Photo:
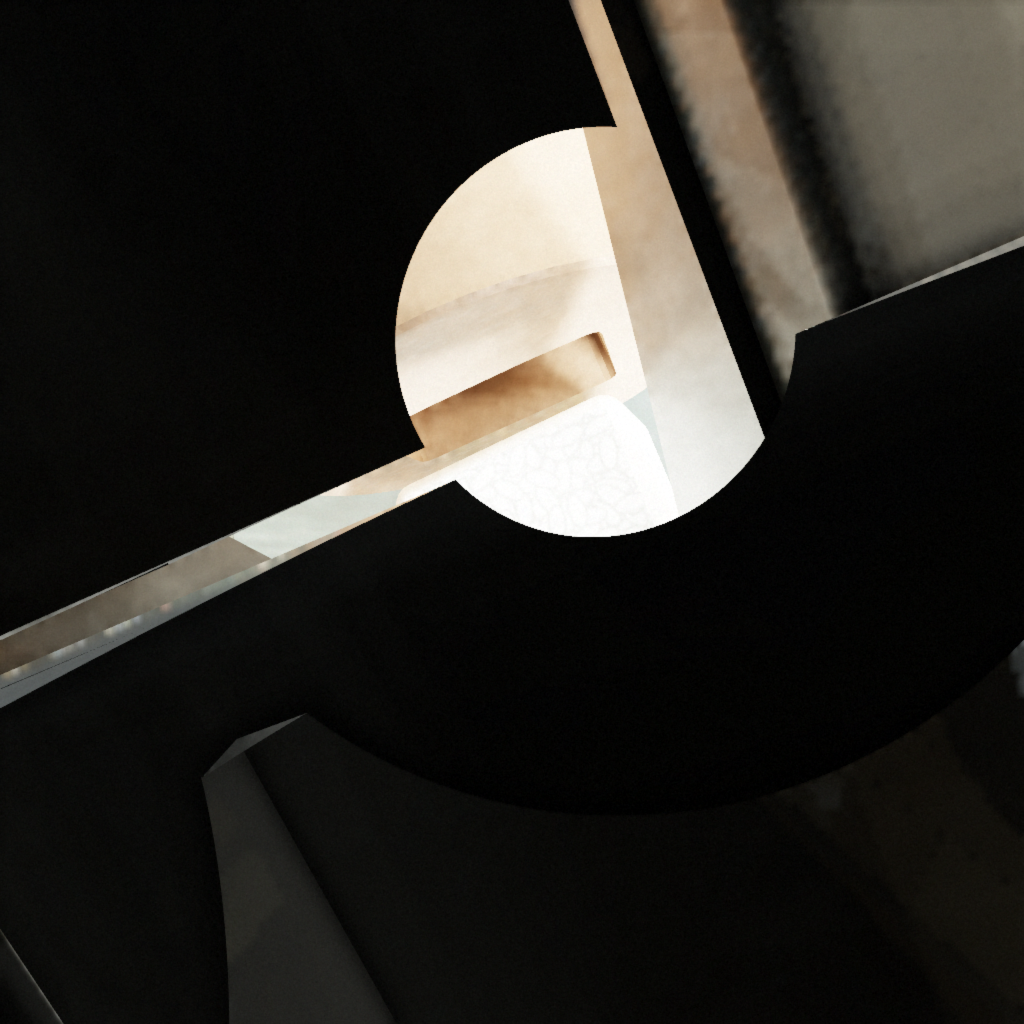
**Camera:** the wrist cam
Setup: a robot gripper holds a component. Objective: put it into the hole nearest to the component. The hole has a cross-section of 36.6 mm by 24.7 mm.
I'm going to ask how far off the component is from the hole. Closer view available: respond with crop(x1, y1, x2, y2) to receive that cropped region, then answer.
crop(290, 70, 750, 530)
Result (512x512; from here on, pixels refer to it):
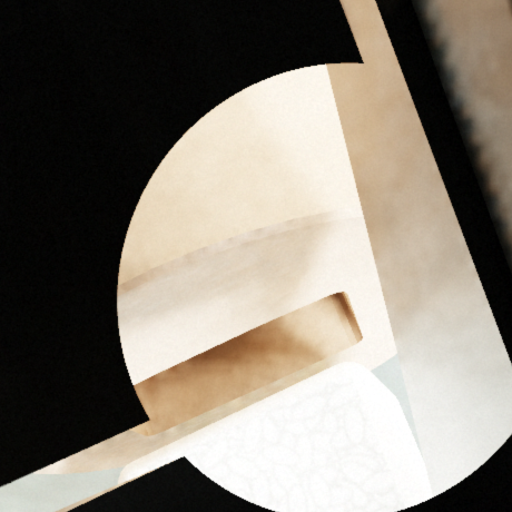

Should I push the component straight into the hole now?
Not yet. Roll the component 6 deg clockwise, as seen from its back end. Then slide it straight in.

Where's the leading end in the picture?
(255, 423)

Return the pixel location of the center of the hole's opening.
(232, 372)

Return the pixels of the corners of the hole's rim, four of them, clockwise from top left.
(78, 410), (344, 285), (364, 340), (149, 437)

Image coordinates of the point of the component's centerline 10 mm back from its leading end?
(282, 490)

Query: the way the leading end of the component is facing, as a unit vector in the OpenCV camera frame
[-0.35, -0.92, 0.16]

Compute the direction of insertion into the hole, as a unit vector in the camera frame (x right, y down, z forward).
[-0.35, -0.92, 0.16]

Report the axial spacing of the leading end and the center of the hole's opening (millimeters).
8.0

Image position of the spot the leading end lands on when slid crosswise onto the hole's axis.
(253, 424)

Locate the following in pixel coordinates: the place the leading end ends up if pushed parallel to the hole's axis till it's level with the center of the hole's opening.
(235, 371)

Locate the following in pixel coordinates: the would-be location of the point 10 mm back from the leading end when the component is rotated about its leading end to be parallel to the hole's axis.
(282, 491)
